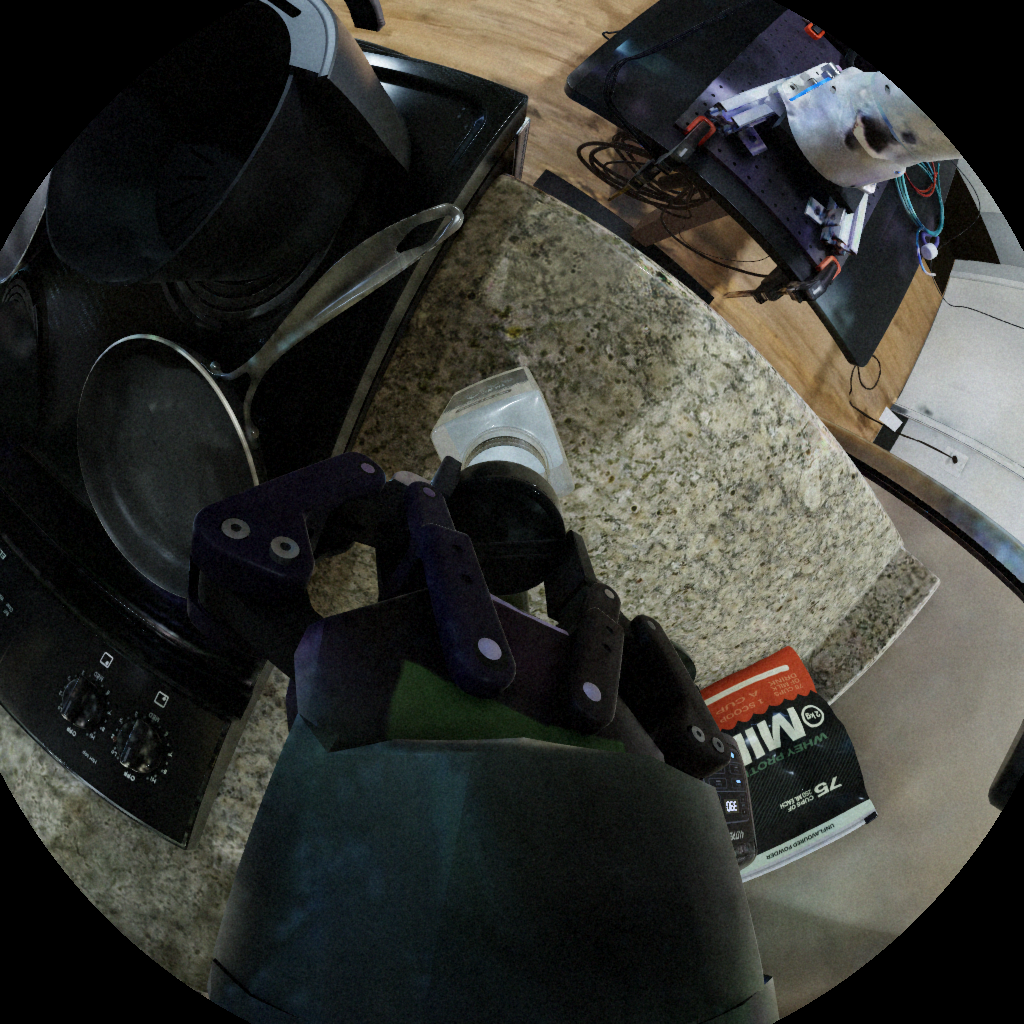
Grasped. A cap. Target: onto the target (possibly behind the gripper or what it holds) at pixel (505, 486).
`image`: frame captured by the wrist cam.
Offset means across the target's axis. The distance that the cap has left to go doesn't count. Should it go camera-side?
No.
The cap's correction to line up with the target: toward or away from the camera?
Away
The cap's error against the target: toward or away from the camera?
Toward
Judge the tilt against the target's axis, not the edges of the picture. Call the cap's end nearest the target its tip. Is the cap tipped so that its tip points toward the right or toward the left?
Its tip points toward the right.
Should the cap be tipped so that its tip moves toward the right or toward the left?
Its tip should move toward the left.
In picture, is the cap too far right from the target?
No
